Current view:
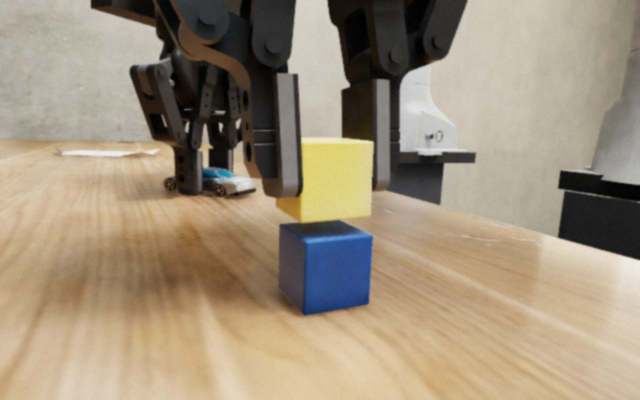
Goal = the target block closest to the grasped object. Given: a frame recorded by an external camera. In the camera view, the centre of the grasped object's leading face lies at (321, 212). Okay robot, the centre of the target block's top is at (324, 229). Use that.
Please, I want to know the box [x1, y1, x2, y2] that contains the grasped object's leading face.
[275, 202, 371, 224]
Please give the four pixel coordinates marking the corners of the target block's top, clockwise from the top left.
(278, 223), (339, 219), (374, 235), (305, 241)
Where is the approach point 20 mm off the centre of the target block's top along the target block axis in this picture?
(326, 172)
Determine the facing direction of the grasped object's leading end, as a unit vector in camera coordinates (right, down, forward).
[-0.02, 0.98, 0.20]
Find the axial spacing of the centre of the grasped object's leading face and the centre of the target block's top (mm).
5.6
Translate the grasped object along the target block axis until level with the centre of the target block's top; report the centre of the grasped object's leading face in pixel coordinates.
(320, 227)
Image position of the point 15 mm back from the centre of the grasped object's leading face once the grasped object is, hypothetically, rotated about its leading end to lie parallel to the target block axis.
(322, 170)
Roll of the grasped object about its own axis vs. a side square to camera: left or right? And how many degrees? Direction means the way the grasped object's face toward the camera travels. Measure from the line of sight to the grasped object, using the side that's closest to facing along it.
24° right
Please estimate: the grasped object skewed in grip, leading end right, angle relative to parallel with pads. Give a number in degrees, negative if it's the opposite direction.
0
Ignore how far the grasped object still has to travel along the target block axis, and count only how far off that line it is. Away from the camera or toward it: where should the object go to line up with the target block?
Toward it
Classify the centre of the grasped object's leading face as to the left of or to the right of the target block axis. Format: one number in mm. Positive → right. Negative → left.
-1.4
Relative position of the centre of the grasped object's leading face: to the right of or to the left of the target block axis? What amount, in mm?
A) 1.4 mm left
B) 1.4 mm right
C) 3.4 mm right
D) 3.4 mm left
A
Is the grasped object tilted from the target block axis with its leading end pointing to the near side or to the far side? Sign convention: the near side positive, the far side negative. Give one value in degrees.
-1
